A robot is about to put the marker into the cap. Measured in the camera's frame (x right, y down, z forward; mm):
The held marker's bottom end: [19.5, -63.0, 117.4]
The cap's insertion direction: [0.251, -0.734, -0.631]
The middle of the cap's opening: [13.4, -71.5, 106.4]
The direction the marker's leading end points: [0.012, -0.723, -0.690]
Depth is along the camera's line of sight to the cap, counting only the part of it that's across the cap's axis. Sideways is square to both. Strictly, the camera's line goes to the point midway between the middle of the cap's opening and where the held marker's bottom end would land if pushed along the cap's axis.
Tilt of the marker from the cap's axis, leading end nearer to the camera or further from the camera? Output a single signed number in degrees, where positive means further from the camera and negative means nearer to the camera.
-5
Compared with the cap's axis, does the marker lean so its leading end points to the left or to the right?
left
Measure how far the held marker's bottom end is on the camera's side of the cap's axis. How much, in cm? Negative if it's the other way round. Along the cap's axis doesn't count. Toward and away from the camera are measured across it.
-0.43
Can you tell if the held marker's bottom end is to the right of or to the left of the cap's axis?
right
